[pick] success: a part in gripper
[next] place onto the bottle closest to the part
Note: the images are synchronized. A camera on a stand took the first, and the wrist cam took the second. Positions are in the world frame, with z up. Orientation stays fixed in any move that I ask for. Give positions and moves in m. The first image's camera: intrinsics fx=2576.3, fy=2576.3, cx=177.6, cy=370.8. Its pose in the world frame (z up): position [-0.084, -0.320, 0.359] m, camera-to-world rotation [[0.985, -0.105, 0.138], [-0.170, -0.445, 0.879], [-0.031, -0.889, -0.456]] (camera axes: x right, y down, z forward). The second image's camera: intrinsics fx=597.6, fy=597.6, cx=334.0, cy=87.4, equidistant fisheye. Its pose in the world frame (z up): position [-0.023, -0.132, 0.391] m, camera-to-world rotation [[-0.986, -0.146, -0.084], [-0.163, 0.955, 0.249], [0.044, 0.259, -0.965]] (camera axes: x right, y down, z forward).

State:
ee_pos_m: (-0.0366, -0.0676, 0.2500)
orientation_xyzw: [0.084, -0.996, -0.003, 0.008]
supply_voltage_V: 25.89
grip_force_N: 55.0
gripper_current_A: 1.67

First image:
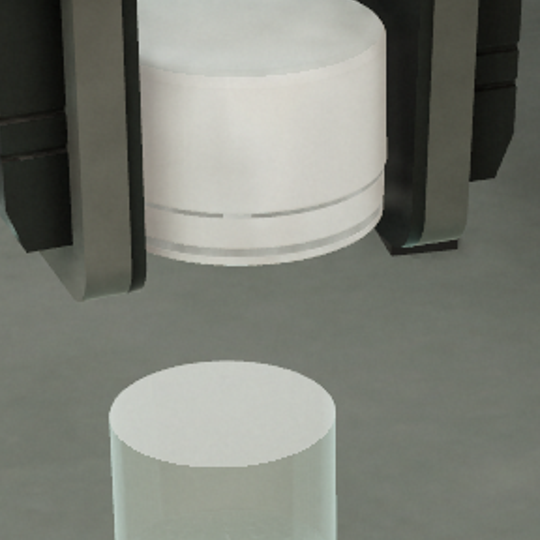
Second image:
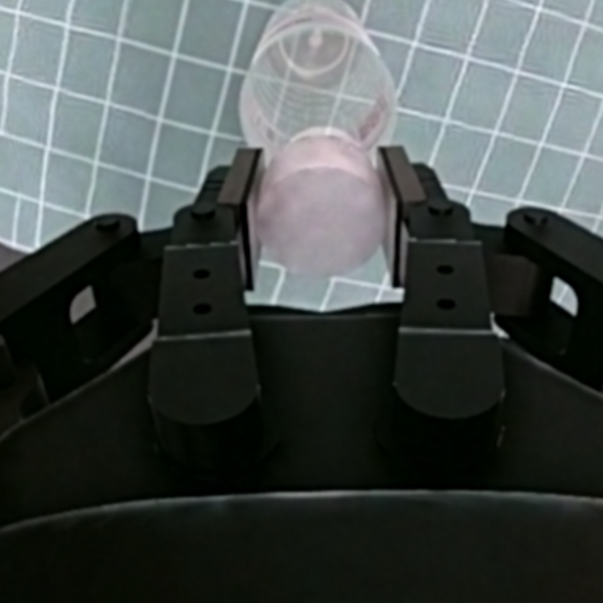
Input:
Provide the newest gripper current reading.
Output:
1.67 A
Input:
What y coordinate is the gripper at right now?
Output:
-0.0676 m
